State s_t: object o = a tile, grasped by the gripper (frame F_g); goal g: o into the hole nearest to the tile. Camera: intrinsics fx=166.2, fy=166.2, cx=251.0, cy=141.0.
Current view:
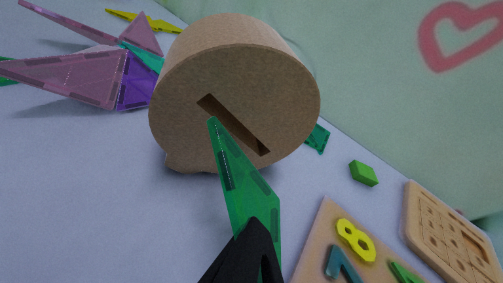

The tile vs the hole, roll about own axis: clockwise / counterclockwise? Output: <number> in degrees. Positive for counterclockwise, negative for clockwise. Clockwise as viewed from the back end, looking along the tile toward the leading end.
1
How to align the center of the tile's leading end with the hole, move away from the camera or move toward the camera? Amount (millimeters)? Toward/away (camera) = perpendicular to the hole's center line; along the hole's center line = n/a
0 mm
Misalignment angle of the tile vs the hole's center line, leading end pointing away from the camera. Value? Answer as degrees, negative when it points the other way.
24
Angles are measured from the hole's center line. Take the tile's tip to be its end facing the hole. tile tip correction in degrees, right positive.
-15
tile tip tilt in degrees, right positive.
15
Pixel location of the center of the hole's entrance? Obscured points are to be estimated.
(241, 132)
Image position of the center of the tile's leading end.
(247, 163)
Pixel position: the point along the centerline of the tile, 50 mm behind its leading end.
(226, 243)
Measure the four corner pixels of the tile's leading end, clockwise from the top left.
(208, 120), (215, 115), (279, 198), (272, 200)
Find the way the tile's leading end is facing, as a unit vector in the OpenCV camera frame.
[0.13, -0.47, 0.87]
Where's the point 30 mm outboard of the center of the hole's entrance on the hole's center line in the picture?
(247, 167)
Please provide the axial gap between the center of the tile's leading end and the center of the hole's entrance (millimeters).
27 mm
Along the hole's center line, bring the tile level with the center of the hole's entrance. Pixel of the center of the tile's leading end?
(241, 131)
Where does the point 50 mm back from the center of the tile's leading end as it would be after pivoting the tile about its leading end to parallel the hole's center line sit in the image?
(265, 259)
